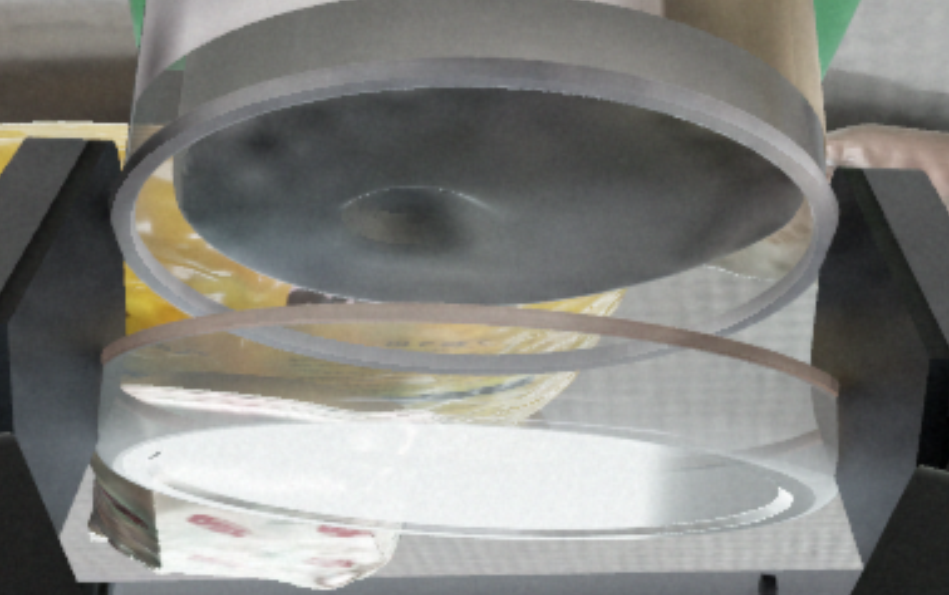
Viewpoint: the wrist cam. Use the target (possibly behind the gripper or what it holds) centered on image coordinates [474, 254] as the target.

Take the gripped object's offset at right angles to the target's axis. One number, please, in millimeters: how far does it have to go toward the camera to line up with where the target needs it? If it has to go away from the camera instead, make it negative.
+10.3 mm
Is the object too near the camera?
No
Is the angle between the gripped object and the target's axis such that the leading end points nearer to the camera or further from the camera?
nearer
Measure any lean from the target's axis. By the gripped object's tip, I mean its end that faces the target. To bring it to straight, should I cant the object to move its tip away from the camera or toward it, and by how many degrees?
Tip away from the camera, 8.0°
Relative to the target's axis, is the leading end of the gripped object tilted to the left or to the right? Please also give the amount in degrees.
right, 2.2 deg
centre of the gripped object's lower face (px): (473, 396)
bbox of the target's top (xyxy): [107, 78, 843, 379]
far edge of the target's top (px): (472, 380)
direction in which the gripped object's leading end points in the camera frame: [0.05, -0.95, 0.31]
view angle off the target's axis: 66.1 deg
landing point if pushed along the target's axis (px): (474, 302)
